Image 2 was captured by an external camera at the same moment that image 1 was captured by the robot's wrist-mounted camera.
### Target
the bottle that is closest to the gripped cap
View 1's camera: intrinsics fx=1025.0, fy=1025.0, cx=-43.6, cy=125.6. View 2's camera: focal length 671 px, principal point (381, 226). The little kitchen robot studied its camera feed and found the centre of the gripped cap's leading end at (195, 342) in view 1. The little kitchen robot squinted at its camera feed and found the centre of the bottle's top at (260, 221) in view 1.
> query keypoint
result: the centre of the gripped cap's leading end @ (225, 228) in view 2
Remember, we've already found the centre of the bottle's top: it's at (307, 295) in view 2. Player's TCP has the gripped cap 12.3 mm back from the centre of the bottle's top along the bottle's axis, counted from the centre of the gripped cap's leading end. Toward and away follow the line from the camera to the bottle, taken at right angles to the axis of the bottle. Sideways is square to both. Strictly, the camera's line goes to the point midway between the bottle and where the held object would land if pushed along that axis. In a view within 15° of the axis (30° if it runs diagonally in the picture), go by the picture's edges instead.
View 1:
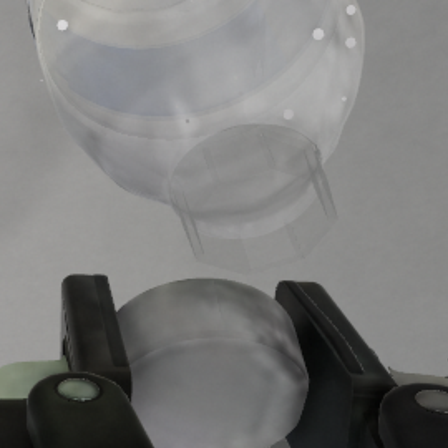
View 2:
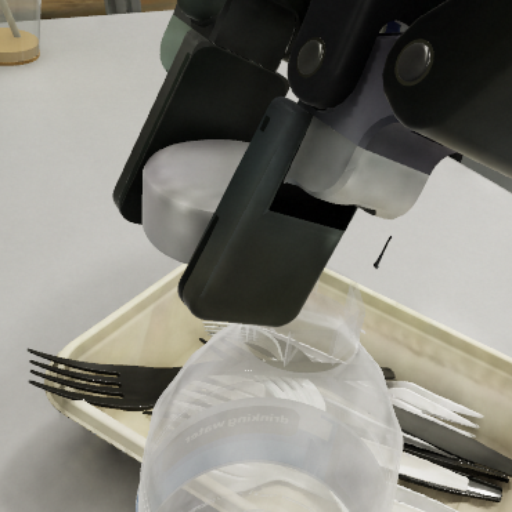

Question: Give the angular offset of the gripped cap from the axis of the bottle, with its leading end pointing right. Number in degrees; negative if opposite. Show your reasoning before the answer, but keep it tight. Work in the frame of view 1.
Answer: Leading end at (195, 342)
10 mm back along its center line: (205, 394)
If it were straight, that would be at (209, 395)
The difference has a component of 3.5 px left
At about 6.91 px/mm, that's 3.5 / 6.91 = 0.5 mm
Its tail end leans asin(0.5 / 10) = 3° that way, so its leading end points right
Answer: +3

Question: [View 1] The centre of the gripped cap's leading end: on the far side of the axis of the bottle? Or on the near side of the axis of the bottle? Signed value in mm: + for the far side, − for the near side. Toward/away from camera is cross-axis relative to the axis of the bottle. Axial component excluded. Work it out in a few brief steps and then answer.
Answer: View 1: leading end at (195, 342), bottle at (260, 221)
View 2: leading end at (225, 228), bottle at (307, 295)
Let g be the gap along the axis, d the offset away from view 1's camera, and s the offset to the right in view 1
s ≈ -14.7 mm
In view 1 it looks 14.6 mm out along the axis: 0.72 g + 0.69 d + 0.04 s = 14.6
In view 2 it looks 9.6 mm out along the axis: 0.77 g - 0.54 d - 0.34 s = 9.6
Solving: g = 12.4 mm, d = 9.1 mm
Answer: +9.1

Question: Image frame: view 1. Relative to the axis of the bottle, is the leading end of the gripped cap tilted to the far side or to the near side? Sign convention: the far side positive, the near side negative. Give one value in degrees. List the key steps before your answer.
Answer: If it were straight, the gripped cap would be seen about 52° from end-on
It's seen about 50° from end-on
Its tail end leans 52 - 50 = 2° to the near side, so its leading end points to the far side
Answer: +2

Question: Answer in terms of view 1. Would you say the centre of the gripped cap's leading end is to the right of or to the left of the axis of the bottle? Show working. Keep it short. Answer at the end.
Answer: Leading end at (195, 342), bottle at (260, 221)
Gap along the axis ≈ 12.3 mm
Pushed straight on, it lands at (180, 283)
Its miss has a component of 94.3 px left
Scale that way ≈ 6.4 px/mm
Offset = 94.3 / 6.4 = 14.7 mm
Answer: left
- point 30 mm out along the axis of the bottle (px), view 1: (316, 377)
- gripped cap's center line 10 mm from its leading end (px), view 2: (229, 181)
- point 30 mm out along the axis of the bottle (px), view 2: (332, 165)
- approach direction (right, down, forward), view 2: [-0.21, 0.82, 0.54]
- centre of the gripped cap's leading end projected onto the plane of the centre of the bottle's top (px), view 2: (220, 278)

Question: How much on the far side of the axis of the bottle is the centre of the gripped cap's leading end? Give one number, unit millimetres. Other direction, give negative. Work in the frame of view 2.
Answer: +1.6
